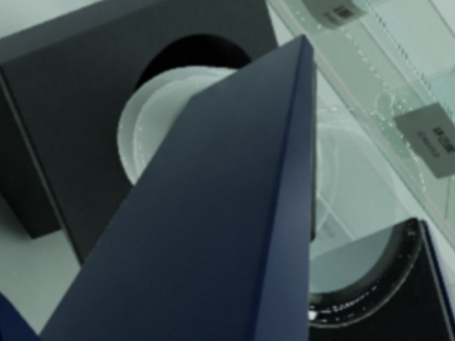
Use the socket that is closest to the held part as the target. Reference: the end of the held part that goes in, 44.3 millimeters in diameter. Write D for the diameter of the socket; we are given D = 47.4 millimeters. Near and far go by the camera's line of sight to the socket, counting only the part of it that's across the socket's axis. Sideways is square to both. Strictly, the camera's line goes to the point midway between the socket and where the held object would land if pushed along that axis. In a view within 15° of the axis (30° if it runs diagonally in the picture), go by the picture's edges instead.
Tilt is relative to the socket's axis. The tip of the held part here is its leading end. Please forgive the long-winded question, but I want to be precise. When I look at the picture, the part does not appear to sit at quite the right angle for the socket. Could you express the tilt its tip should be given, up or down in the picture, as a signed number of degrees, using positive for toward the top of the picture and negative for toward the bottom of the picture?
+3°
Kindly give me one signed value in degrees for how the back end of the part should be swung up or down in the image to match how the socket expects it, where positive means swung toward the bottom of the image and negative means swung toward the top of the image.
+3°
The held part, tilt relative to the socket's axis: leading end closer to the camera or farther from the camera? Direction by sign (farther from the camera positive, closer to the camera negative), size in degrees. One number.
11
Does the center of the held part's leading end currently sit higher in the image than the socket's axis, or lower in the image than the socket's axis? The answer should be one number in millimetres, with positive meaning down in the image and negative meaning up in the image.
10.5
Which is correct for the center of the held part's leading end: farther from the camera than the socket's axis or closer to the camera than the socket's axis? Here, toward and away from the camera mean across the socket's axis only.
Closer
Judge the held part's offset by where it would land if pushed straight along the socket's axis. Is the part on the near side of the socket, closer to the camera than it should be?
Yes
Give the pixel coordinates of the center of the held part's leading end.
(186, 135)
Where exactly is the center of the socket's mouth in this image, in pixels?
(200, 105)
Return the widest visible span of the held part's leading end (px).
140 px
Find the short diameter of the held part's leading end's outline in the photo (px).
130 px
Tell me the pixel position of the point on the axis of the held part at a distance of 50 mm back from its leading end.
(246, 167)
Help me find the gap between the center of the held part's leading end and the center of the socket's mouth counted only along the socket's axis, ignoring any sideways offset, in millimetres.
5.7 mm
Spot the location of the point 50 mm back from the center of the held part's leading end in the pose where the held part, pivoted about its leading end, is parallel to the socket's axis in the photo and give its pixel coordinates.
(272, 194)
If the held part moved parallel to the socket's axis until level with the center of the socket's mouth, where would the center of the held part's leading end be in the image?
(178, 130)
